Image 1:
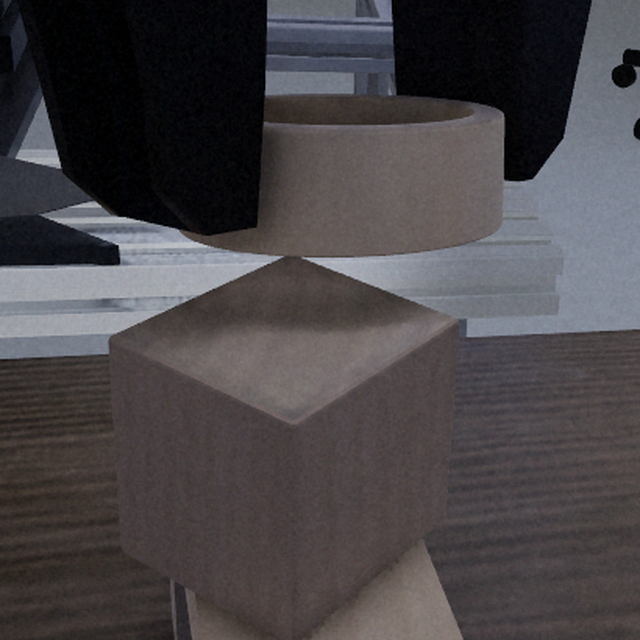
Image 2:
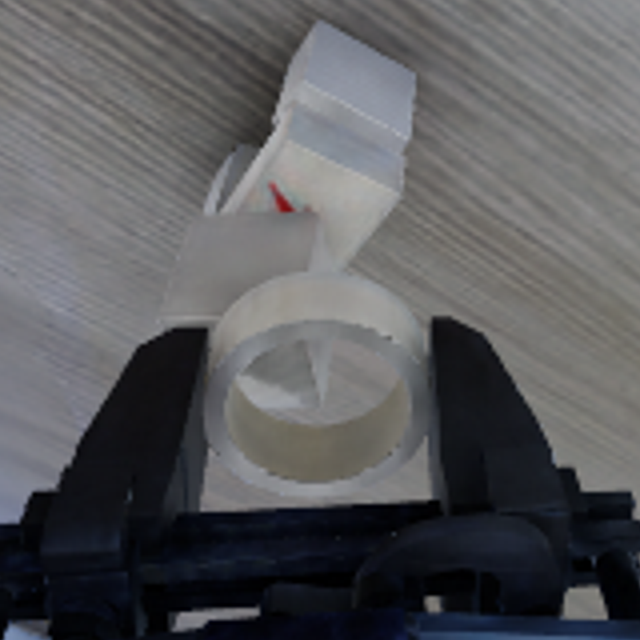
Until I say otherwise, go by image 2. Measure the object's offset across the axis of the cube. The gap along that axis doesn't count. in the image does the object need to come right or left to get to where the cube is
left
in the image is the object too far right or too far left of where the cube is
too far right
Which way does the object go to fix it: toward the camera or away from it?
Away from the camera, 13 mm.
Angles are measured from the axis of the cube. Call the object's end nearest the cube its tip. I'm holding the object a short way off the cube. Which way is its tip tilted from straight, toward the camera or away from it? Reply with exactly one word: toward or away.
away
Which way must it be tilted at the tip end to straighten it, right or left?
right
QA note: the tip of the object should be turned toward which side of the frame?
Right
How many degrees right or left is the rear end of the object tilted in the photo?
5° right.
